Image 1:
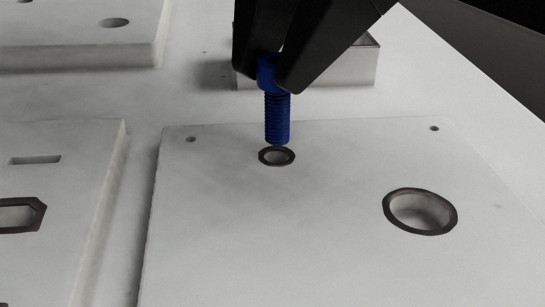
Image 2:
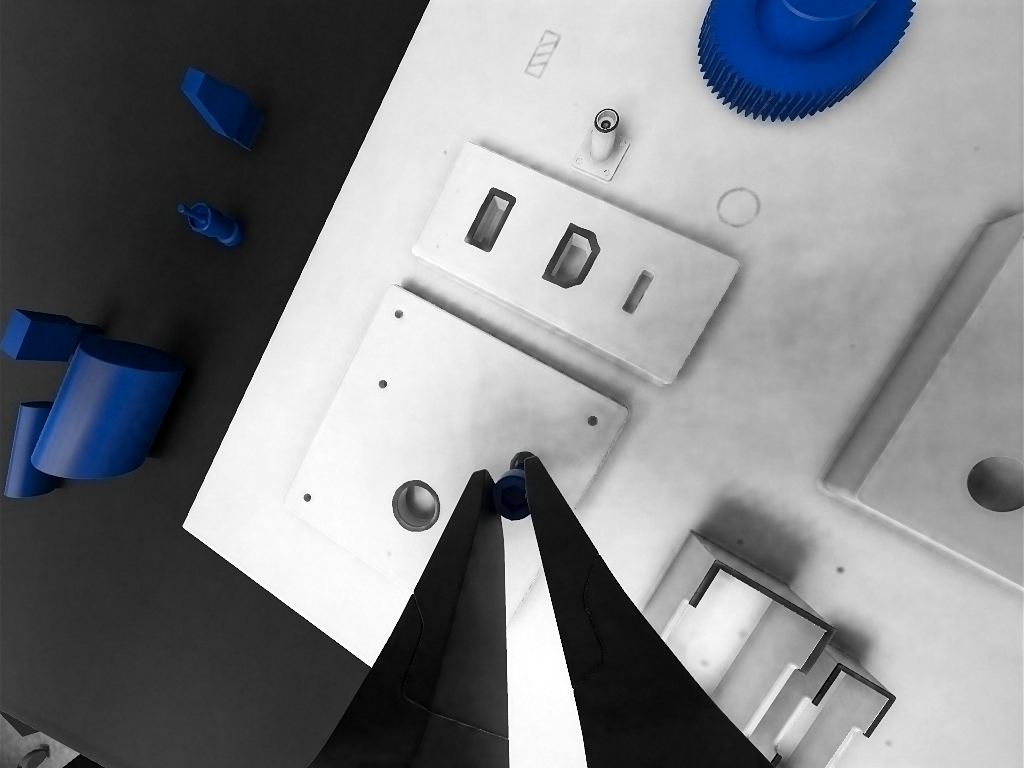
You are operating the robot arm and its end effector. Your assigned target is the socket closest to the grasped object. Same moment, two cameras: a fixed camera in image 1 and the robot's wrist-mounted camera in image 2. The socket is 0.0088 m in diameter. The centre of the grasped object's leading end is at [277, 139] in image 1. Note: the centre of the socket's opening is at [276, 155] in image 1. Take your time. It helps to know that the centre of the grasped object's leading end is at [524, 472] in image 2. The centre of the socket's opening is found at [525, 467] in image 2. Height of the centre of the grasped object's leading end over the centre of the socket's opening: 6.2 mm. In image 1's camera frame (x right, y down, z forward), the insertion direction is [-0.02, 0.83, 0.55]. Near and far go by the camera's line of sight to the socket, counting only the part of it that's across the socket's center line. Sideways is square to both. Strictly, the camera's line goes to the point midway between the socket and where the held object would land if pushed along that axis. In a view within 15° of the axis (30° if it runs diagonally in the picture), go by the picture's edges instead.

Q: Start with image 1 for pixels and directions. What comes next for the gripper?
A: It's lined up and straight, so guide it straight in.

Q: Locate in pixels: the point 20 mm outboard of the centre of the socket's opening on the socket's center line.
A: [278, 102]

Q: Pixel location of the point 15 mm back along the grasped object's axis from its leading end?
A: [277, 99]

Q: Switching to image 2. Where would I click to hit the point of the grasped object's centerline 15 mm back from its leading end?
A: [519, 484]

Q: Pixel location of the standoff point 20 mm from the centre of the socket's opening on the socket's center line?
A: [519, 484]

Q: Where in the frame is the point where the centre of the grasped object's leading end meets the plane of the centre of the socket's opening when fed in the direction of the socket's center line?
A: [526, 468]

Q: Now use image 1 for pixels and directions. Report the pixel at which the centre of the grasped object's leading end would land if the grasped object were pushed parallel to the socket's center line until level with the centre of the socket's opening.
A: [276, 155]
